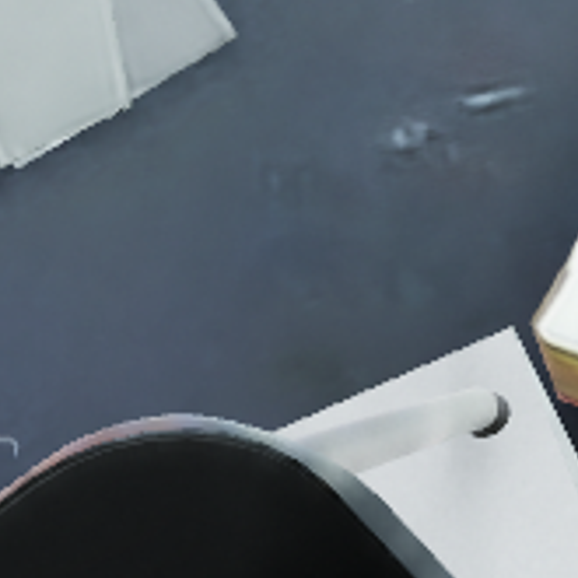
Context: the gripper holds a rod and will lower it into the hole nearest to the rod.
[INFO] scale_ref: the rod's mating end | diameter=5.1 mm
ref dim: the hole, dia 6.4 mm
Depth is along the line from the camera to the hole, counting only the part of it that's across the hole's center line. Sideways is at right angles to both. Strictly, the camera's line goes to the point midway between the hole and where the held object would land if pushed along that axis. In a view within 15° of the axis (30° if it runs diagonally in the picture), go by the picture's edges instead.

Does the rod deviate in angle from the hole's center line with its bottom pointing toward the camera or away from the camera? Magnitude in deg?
Away, 33°

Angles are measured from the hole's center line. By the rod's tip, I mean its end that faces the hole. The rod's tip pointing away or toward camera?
away
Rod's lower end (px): (477, 407)
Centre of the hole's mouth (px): (485, 415)
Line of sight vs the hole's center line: 34°
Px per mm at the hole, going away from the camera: 6.8
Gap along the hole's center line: 2.0 mm
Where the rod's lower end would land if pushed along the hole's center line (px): (482, 415)
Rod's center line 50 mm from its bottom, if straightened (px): (353, 180)
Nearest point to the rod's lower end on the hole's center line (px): (480, 406)
